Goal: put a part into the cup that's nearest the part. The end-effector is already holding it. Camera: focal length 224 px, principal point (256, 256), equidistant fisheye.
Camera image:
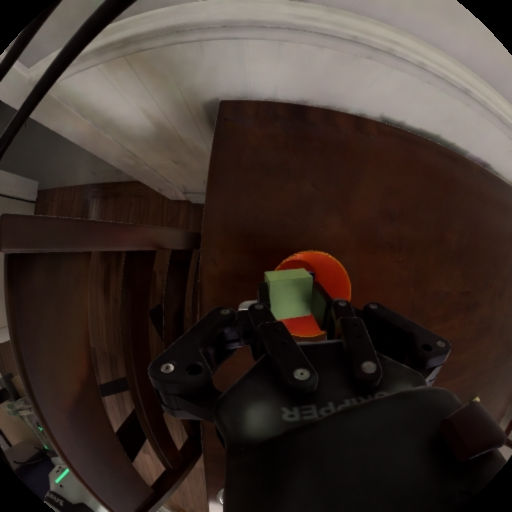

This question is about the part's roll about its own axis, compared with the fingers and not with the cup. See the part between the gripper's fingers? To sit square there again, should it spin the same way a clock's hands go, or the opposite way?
It should spin the same way as a clock's hands, by 4°.
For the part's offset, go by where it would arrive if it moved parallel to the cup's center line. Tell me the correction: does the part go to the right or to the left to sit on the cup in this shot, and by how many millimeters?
To the right, 24.2 millimeters
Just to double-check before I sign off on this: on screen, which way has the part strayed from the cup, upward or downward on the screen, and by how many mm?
Upward, 8.1 mm
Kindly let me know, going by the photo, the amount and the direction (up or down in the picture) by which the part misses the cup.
Up, 8.1 mm
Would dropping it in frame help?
Yes
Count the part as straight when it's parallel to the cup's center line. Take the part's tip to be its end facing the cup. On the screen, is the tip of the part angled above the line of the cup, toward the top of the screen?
Yes
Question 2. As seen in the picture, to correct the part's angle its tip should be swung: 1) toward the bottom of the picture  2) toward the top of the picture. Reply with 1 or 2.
1
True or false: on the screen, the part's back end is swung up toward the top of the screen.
False
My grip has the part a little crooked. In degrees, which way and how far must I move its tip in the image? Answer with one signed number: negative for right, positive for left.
-9°
